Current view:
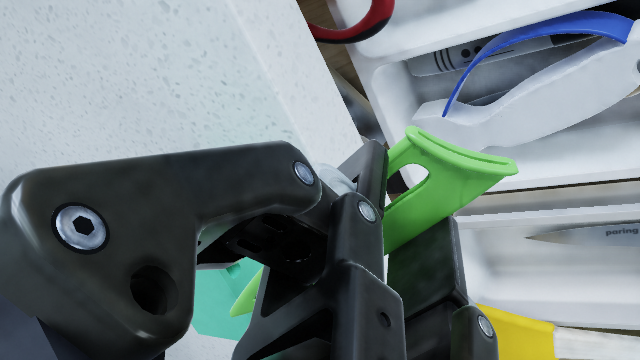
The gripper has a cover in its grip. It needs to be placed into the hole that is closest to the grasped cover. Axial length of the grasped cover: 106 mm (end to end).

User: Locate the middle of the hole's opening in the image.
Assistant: [228, 260]
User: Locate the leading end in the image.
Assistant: [232, 312]
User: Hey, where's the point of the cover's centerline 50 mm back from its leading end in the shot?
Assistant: [340, 243]
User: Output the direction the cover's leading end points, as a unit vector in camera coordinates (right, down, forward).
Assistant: [-0.74, 0.53, 0.40]
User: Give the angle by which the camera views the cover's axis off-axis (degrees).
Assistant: 50.6°
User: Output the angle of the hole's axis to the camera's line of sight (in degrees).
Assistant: 45.9°
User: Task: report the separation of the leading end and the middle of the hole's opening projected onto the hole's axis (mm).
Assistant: 10.6 mm
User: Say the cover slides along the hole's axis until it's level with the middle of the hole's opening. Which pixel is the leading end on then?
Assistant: [210, 309]
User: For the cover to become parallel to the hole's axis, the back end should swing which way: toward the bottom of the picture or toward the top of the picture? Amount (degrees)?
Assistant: Down, 30.1°
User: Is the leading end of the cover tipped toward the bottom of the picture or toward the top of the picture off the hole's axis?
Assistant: Down
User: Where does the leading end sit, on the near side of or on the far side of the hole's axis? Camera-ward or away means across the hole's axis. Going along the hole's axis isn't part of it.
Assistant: Near side
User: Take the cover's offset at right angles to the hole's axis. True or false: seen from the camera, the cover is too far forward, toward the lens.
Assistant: True
